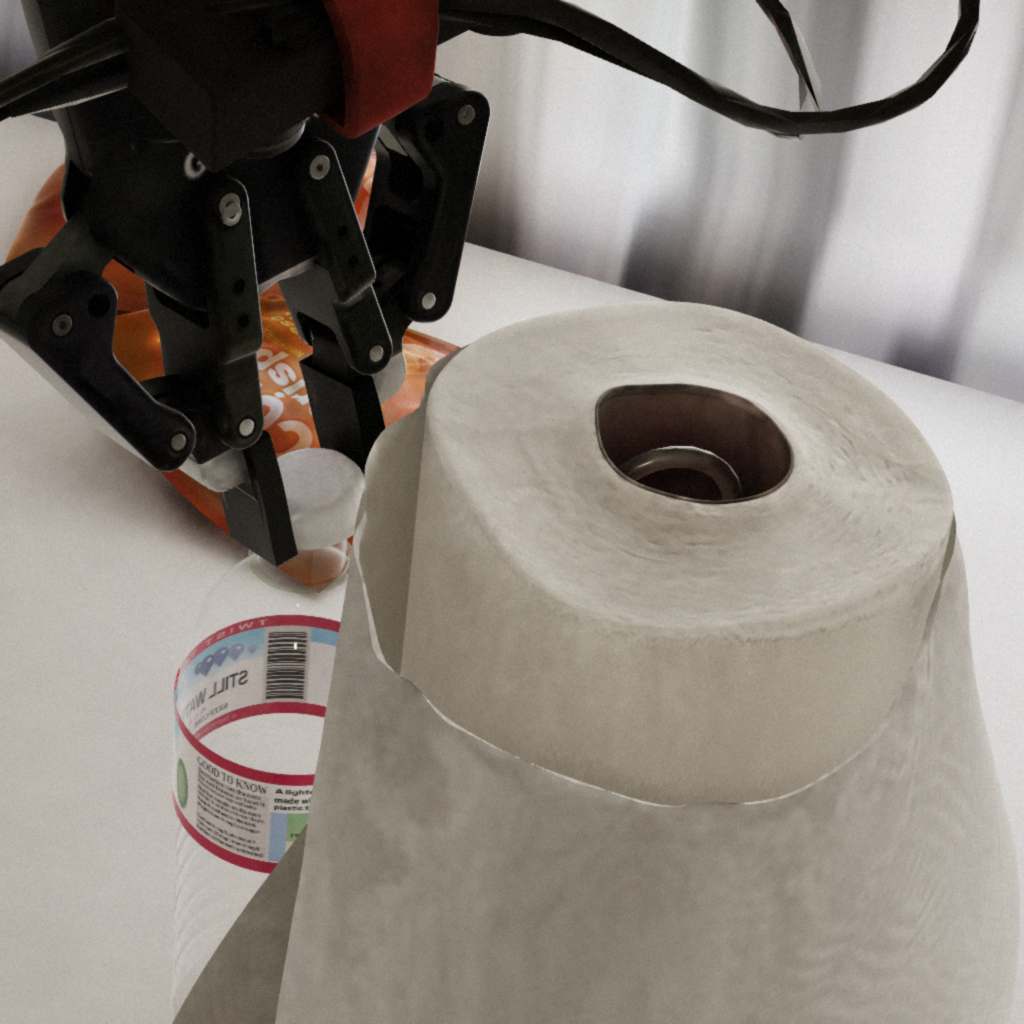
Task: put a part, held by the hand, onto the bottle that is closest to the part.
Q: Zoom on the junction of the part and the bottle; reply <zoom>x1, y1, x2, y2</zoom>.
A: <zoom>230, 410, 420, 600</zoom>
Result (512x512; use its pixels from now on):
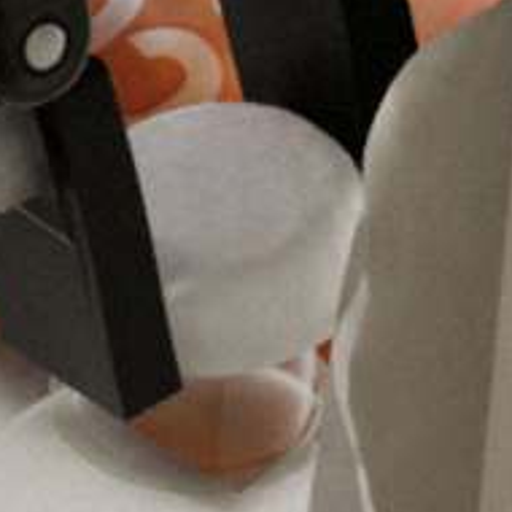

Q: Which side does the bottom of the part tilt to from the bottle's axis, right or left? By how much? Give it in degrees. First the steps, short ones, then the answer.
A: Bottom at (226, 282)
10 mm back along its center line: (213, 200)
If it were straight, that would be at (231, 198)
The difference has a component of 17.7 px left
At about 10.68 px/mm, that's 17.7 / 10.68 = 1.7 mm
Its back end leans asin(1.7 / 10) = 10° that way, so its bottom points right
=> 10° right

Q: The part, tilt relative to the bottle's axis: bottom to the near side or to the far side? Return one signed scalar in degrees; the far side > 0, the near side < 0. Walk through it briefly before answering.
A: Bottom at (226, 282)
10 mm back along its center line: (213, 200)
If it were straight, that would be at (231, 198)
The difference has a component of 1.4 px to the near side
At about 6.45 px/mm, that's 1.4 / 6.45 = 0.2 mm
Its back end leans asin(0.2 / 10) = 1° that way, so its bottom points to the far side
=> 1

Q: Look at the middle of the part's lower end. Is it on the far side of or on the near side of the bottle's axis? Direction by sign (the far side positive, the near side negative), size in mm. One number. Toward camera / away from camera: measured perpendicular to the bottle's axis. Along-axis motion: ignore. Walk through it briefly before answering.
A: Bottom at (226, 282), bottle at (199, 311)
Gap along the axis ≈ 2.6 mm
Pushed straight on, it lands at (225, 304)
Its miss has a component of 8.2 px to the far side
Scale that way ≈ 6.51 px/mm
Offset = 8.2 / 6.51 = 1.3 mm
=> 1.3
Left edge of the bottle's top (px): (80, 304)
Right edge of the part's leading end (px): (375, 272)
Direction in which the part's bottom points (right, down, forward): [0.07, 0.77, 0.63]
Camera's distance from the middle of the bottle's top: 67.4 cm
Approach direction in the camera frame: [-0.09, 0.79, 0.61]
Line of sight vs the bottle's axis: 52°
